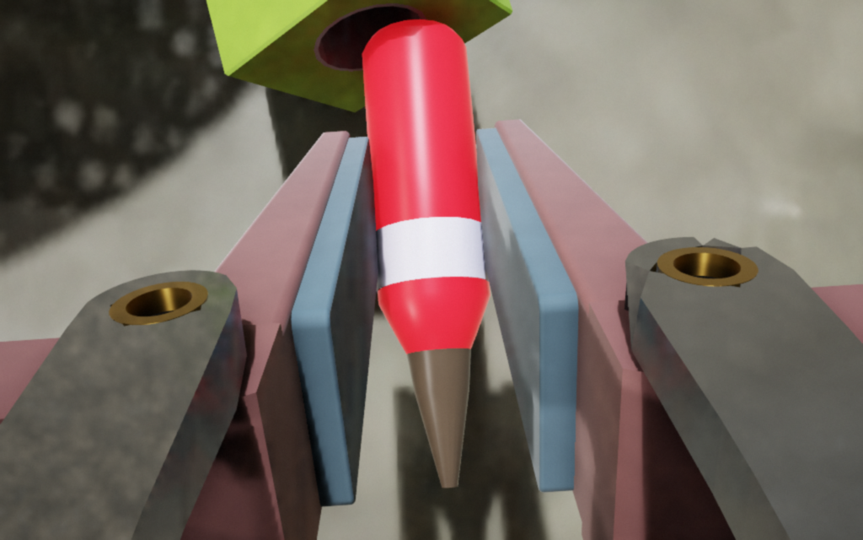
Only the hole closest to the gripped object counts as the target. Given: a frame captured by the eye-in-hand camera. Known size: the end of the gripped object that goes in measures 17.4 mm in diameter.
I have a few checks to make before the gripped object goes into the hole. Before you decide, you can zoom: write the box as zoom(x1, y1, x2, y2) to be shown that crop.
zoom(290, 0, 780, 490)
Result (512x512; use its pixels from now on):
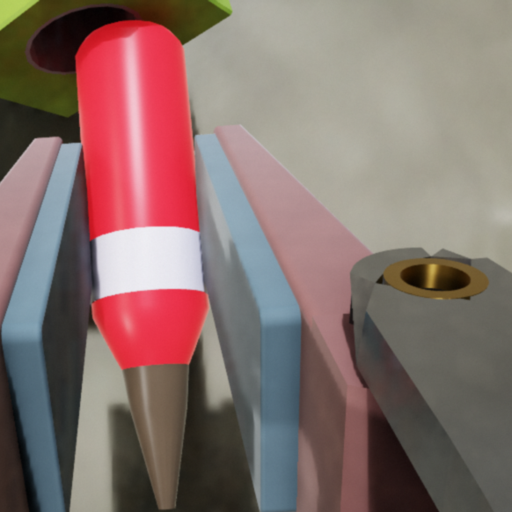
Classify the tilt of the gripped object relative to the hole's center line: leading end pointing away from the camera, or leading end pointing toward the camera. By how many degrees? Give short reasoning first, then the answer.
If it were straight, the gripped object would be seen about 62° from end-on
It's seen about 61° from end-on
Its back end leans 62 - 61 = 1° toward the camera, so its leading end points away from the camera
=> away, 1 degree
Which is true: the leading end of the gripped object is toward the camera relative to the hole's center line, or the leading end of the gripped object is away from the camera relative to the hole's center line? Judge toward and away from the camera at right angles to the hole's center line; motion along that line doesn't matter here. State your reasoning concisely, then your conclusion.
Leading end at [129, 45], hole at [85, 41]
Gap along the axis ≈ 2.6 mm
Pushed straight in, it lands at [124, 31]
Its miss has a component of 2.4 px away from the camera
Scale that way ≈ 3.2 px/mm
Offset = 2.4 / 3.2 = 0.7 mm
=> away
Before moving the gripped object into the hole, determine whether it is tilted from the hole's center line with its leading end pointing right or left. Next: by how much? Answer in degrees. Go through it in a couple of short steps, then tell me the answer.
Leading end at [129, 45]
50 mm back along its center line: [154, 354]
If it were straight, that would be at [221, 342]
The difference has a component of 67.4 px left
At about 6.74 px/mm, that's 67.4 / 6.74 = 10.0 mm
Its back end leans asin(10.0 / 50) = 12° that way, so its leading end points right
=> right, 12 degrees
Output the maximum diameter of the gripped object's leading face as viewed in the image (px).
105 px
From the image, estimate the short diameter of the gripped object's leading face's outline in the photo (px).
54 px
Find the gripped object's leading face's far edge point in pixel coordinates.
[134, 70]
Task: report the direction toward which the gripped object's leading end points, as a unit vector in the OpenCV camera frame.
[-0.08, -0.98, 0.20]
